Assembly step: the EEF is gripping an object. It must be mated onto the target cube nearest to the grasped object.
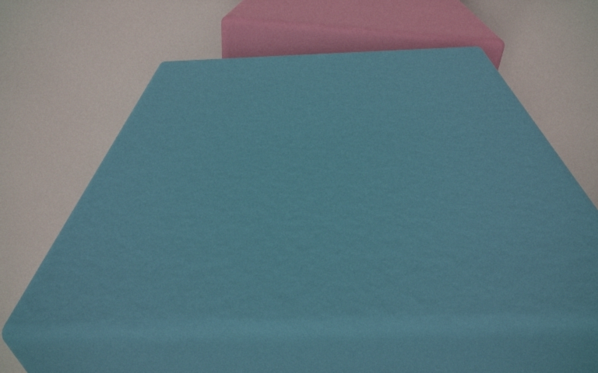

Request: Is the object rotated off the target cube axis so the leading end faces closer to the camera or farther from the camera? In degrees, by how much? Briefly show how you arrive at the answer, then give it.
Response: If it were straight, the object would be seen about 30° from end-on
It's seen about 37° from end-on
Its tail end leans 37 - 30 = 7° farther from the camera, so its leading end points closer to the camera
Answer: 7° closer

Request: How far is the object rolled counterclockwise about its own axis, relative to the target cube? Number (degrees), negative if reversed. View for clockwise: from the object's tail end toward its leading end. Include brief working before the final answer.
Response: Across its leading end, its midline runs from [190, 184] to [458, 175]
Matched to the target cube, that would run from [188, 172] to [455, 187]
So it's rolled about 6° counterclockwise
Answer: 6
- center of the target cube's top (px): [345, 156]
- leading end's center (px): [322, 179]
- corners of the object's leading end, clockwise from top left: [158, 59], [482, 43], [441, 267], [212, 273]
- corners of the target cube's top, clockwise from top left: [218, 15], [509, 40], [445, 266], [223, 242]
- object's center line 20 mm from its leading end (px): [324, 243]
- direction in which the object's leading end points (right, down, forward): [0.02, -0.62, 0.79]
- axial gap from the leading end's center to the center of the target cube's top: 11.3 mm
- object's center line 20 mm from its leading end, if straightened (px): [316, 232]
